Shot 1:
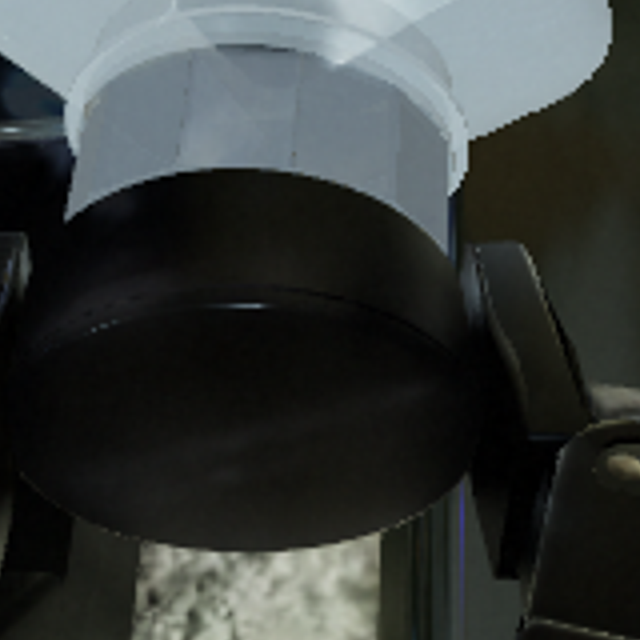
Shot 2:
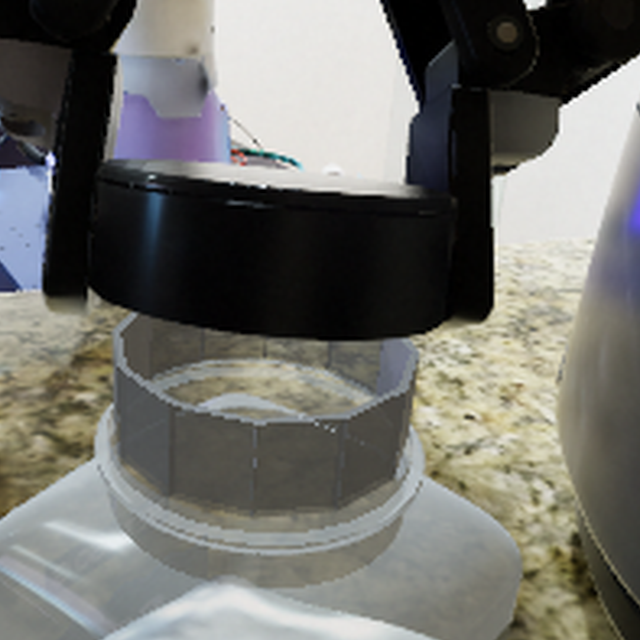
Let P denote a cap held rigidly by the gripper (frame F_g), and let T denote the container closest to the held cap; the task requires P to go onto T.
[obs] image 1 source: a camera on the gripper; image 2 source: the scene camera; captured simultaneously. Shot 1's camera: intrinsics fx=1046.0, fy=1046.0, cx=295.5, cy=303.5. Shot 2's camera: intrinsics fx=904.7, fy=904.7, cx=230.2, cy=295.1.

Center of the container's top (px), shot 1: [256, 268]
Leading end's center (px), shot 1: [247, 322]
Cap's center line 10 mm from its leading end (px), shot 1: [246, 388]
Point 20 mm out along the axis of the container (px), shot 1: [242, 415]
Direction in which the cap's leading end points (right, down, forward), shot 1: [-0.01, -0.79, 0.62]
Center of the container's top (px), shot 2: [264, 340]
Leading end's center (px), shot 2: [265, 298]
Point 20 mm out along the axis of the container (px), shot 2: [273, 223]
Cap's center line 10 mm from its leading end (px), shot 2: [271, 235]
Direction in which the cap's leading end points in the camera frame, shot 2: [-0.09, 0.98, 0.18]
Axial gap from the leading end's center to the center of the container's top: 8 mm
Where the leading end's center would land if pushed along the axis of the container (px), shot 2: [262, 341]
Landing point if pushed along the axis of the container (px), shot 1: [252, 268]

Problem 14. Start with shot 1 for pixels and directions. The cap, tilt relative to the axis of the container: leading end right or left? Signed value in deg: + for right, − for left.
-3.4

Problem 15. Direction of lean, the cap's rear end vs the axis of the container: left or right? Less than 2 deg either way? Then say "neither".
Right

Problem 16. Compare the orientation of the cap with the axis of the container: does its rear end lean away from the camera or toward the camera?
Toward

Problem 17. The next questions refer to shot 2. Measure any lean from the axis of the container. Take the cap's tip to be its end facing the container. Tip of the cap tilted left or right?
Left

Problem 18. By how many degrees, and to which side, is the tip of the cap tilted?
1.9° to the left

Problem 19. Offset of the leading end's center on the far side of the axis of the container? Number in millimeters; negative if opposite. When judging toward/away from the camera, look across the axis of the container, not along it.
0

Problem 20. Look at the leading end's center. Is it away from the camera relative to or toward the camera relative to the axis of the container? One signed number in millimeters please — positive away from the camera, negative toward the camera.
0
